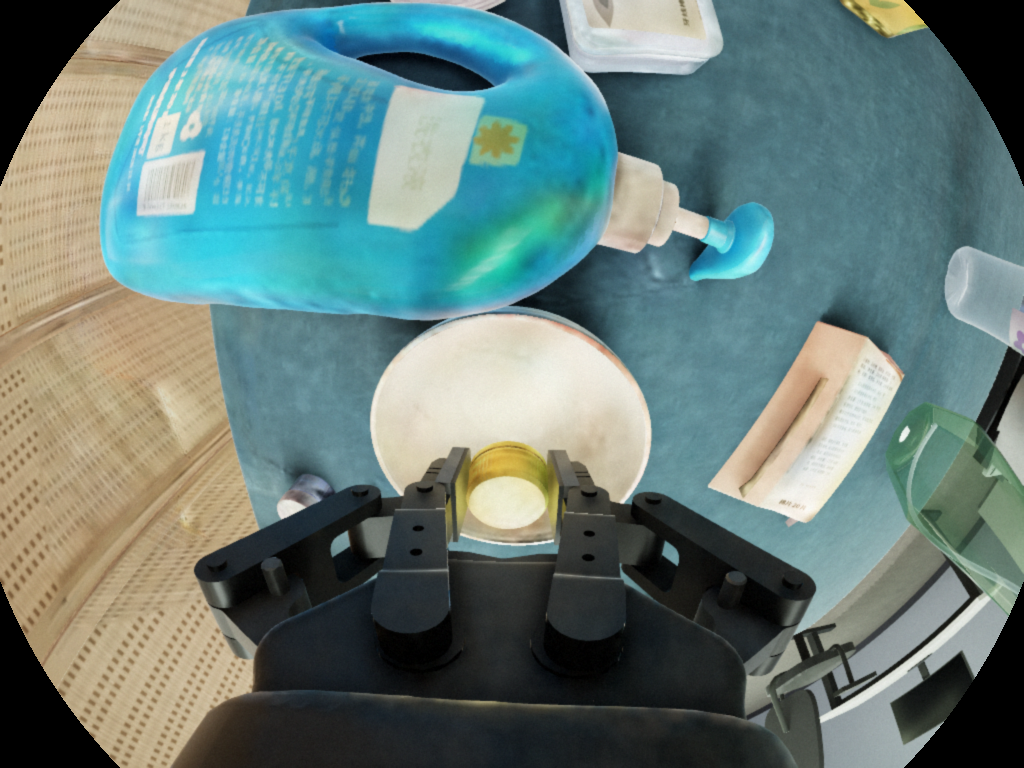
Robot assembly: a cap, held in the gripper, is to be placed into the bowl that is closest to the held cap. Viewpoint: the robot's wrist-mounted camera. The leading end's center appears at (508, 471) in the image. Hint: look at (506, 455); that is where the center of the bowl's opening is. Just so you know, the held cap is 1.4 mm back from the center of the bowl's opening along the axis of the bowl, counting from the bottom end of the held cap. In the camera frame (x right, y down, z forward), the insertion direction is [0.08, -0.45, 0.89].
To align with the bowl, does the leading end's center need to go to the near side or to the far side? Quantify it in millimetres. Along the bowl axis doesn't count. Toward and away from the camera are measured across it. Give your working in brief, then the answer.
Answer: Leading end at (508, 471), bowl at (506, 455)
Gap along the axis ≈ 1.4 mm
Pushed straight in, it lands at (508, 469)
Its miss has a component of 13.9 px to the far side
Scale that way ≈ 1.89 px/mm
Offset = 13.9 / 1.89 = 7.4 mm
Answer: 7.4 mm to the near side

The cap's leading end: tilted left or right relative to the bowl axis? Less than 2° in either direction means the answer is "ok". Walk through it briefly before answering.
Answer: Leading end at (508, 471)
10 mm back along its center line: (508, 488)
If it were straight, that would be at (506, 488)
The difference has a component of 1.8 px right
At about 2.57 px/mm, that's 1.8 / 2.57 = 0.7 mm
Its back end leans asin(0.7 / 10) = 4° that way, so its leading end points left
Answer: Left

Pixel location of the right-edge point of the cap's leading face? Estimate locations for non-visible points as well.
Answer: (546, 475)

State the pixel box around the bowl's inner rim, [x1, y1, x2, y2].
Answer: [375, 320, 646, 543]

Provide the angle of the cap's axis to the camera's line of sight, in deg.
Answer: 41

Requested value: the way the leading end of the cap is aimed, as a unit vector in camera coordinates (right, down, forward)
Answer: [0.01, -0.46, 0.89]

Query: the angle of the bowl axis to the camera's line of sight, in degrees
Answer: 38

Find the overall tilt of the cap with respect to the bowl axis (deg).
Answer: 4
